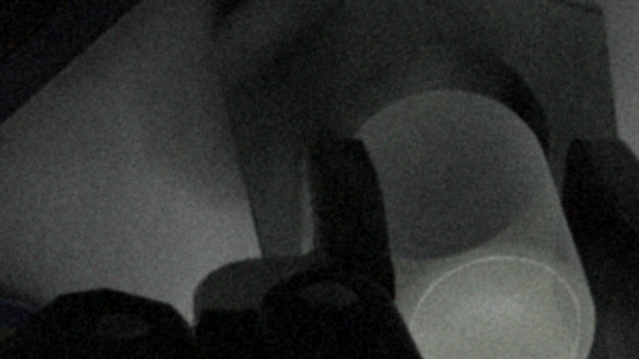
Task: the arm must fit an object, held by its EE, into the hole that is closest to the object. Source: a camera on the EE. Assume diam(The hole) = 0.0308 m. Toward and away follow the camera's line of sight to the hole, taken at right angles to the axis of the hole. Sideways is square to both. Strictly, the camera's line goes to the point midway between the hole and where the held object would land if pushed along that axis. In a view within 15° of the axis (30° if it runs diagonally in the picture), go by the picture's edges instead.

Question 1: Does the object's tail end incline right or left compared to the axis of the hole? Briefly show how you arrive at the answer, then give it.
Leading end at (440, 186)
30 mm back along its center line: (483, 309)
If it were straight, that would be at (501, 307)
The difference has a component of 17.0 px left
At about 9.33 px/mm, that's 17.0 / 9.33 = 1.8 mm
Its tail end leans asin(1.8 / 30) = 3° that way, so its leading end points right
Final answer: Left
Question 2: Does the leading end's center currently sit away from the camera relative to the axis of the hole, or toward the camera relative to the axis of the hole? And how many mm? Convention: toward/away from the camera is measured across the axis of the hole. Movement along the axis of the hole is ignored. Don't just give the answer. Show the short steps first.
Leading end at (440, 186), hole at (431, 155)
Gap along the axis ≈ 4.7 mm
Pushed straight in, it lands at (433, 170)
Its miss has a component of 13.5 px away from the camera
Scale that way ≈ 6.81 px/mm
Offset = 13.5 / 6.81 = 2.0 mm
Final answer: 2.0 mm away
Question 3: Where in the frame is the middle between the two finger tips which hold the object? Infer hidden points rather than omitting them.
(457, 211)
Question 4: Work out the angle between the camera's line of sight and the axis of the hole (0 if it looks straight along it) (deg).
28
